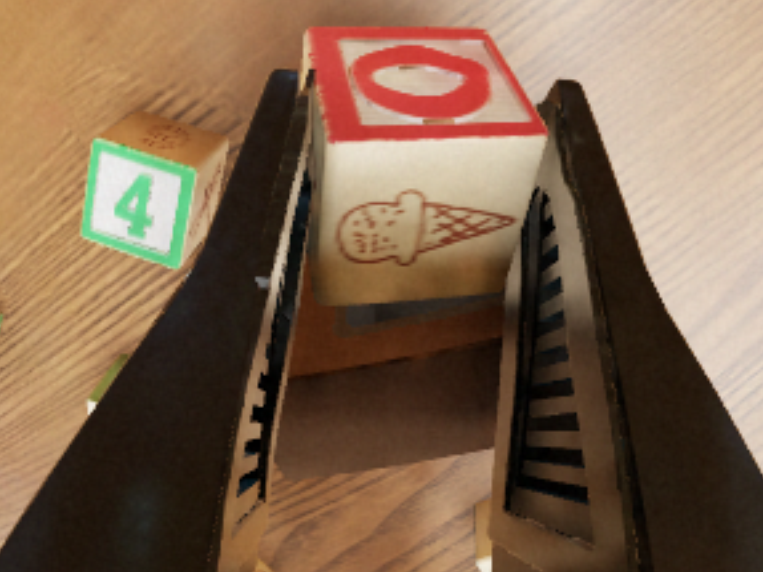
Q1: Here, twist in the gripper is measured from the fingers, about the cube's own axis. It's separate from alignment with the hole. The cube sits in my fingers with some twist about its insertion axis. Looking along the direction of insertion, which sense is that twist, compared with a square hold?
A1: Counterclockwise
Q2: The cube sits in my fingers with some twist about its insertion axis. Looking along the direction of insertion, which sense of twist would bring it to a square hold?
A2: Clockwise
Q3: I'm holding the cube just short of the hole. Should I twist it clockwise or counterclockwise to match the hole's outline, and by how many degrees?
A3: Clockwise, 10 degrees.
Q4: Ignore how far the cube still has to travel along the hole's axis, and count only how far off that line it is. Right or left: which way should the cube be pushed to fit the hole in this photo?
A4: It should be pushed to the right.
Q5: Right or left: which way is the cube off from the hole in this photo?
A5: It's off to the left.
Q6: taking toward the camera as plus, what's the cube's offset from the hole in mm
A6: +13.7 mm
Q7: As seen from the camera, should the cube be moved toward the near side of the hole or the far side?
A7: far
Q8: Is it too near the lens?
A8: Yes
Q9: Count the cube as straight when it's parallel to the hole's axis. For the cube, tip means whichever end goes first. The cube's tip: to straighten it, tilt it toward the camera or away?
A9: Toward, by 10°.
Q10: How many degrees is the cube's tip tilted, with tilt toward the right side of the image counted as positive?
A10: -20°
